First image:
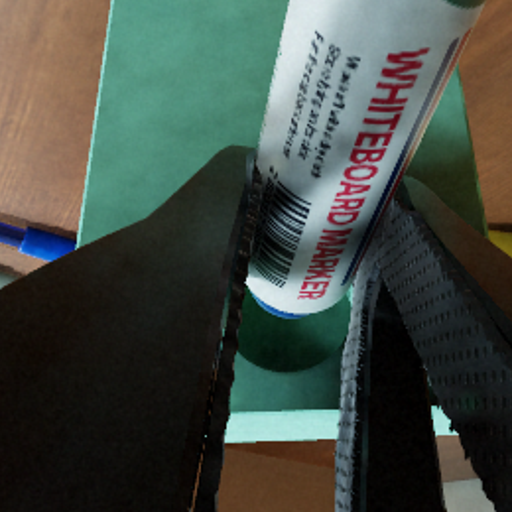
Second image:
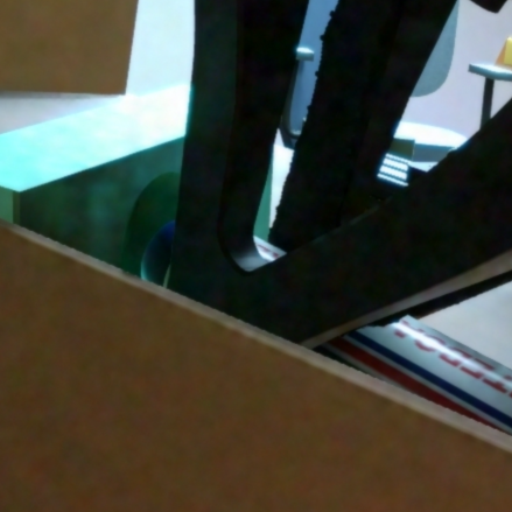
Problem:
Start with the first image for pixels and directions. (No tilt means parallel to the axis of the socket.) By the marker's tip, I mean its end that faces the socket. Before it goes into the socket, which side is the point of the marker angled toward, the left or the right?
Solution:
It's angled toward the left.

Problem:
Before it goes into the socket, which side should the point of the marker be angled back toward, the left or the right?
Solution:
It should be angled back toward the right.

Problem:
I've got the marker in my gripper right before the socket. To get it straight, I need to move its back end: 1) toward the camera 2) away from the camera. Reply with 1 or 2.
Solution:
1

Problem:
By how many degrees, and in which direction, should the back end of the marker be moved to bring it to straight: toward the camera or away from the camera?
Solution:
2°, toward the camera

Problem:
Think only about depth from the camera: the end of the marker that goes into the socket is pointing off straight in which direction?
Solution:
Toward the camera

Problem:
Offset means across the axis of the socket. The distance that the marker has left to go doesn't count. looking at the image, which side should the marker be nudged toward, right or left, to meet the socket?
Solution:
left

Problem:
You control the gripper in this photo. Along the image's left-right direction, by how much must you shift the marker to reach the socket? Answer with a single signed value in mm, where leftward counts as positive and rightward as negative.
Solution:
+0.9 mm

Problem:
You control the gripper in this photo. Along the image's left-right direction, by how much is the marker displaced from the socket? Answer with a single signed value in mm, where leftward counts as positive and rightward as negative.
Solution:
-0.9 mm

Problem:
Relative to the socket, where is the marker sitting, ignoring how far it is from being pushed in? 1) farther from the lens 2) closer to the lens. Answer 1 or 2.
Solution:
1

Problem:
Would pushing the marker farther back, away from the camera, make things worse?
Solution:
Yes

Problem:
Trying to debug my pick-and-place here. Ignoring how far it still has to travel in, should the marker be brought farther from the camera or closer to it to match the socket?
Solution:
Closer
